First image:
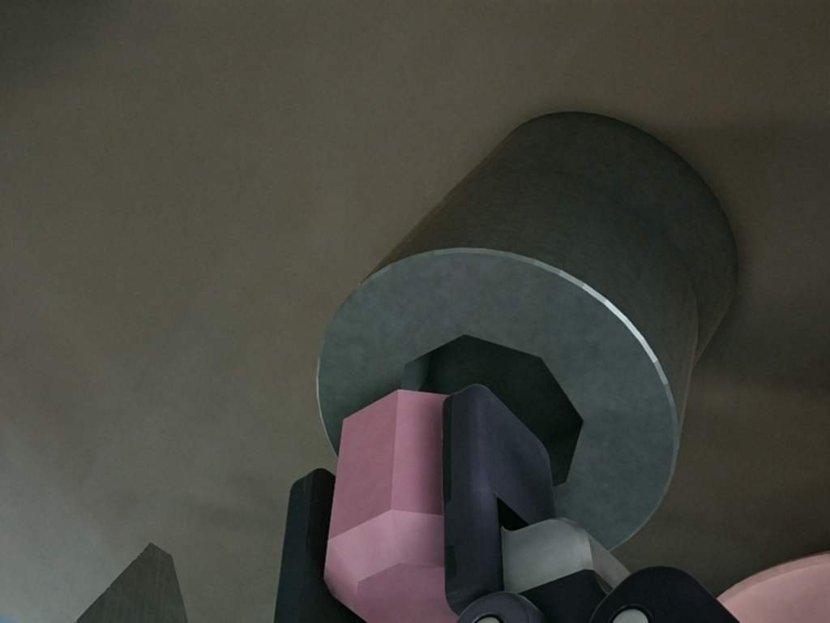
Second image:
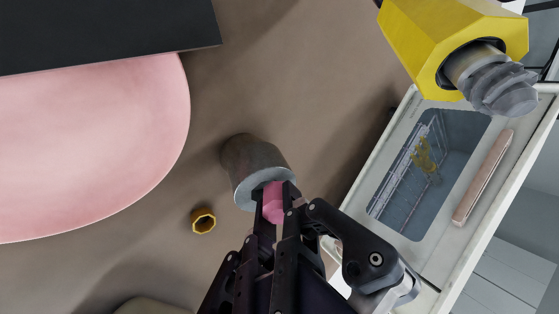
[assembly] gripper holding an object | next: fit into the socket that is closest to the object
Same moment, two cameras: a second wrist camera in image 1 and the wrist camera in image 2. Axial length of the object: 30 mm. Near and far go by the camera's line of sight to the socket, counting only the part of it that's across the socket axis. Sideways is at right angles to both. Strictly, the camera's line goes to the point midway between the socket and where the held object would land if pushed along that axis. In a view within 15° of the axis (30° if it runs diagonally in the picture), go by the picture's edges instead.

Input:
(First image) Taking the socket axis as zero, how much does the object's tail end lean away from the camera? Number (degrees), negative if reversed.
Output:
4
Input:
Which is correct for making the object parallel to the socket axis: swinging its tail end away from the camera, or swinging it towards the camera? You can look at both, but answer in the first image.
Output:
towards
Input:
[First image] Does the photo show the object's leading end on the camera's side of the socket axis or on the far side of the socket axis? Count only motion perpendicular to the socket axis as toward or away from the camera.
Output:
far side
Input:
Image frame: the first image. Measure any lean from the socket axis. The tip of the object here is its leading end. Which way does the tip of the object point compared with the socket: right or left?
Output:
Left
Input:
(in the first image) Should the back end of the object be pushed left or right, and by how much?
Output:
Left, 21°
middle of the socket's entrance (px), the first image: [485, 423]
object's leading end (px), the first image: [422, 451]
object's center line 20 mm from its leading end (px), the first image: [419, 547]
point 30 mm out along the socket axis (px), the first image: [429, 531]
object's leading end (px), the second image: [277, 192]
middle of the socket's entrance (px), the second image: [267, 191]
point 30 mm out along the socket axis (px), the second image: [277, 217]
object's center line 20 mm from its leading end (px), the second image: [278, 207]
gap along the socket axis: 7 mm
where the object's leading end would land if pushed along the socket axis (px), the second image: [275, 186]
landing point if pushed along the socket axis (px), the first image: [435, 428]
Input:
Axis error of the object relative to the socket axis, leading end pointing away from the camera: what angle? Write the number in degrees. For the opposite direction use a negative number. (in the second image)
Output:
15
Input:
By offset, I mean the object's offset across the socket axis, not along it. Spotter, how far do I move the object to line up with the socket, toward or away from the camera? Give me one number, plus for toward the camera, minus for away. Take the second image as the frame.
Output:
-2 mm
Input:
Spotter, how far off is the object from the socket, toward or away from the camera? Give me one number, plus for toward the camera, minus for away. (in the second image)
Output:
+2 mm
